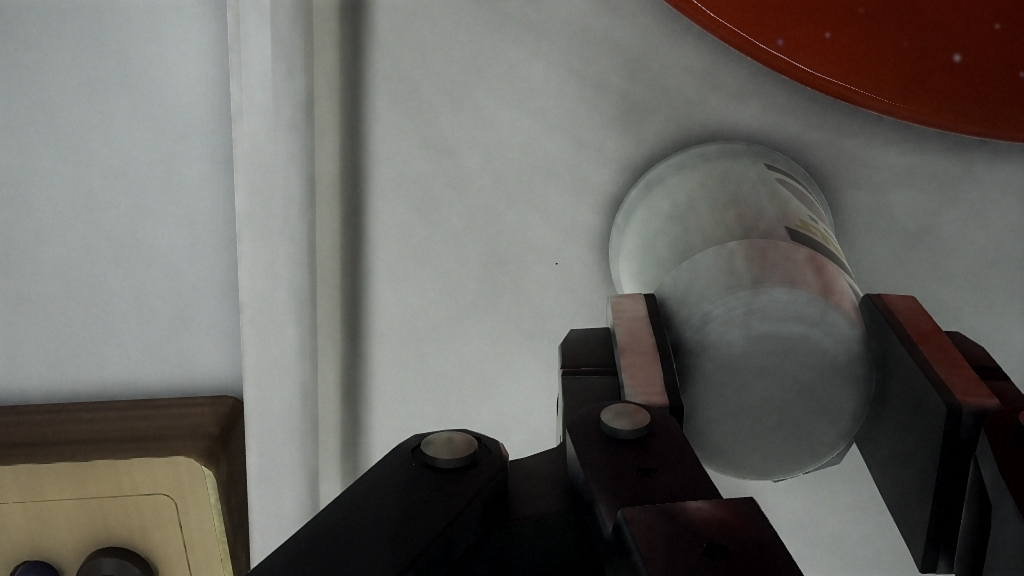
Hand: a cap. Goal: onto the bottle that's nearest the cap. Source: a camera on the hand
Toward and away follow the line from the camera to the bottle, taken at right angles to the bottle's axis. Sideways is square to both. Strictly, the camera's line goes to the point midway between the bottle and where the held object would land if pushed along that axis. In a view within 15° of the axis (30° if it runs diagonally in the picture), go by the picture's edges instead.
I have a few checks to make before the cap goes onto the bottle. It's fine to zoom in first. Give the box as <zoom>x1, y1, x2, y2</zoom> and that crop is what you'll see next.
<zoom>500, 70, 970, 540</zoom>
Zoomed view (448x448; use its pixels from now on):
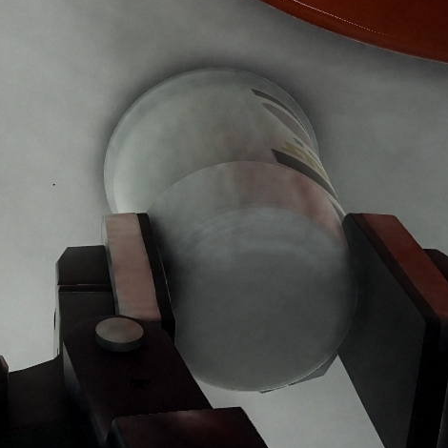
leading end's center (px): (237, 262)
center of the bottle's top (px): (273, 321)
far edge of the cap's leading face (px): (272, 348)
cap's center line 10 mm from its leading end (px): (249, 292)
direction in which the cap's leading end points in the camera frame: [0.01, -0.38, 0.92]
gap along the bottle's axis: 4.5 mm
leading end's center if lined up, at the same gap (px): (279, 335)
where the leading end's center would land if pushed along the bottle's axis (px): (232, 249)

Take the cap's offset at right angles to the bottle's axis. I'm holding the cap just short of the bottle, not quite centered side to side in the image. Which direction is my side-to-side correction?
Rightward.

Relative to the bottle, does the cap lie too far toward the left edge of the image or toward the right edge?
It lies too far toward the left edge.

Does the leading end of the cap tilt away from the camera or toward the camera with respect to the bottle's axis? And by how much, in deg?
0°

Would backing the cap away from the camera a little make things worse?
No

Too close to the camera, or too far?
Too close.
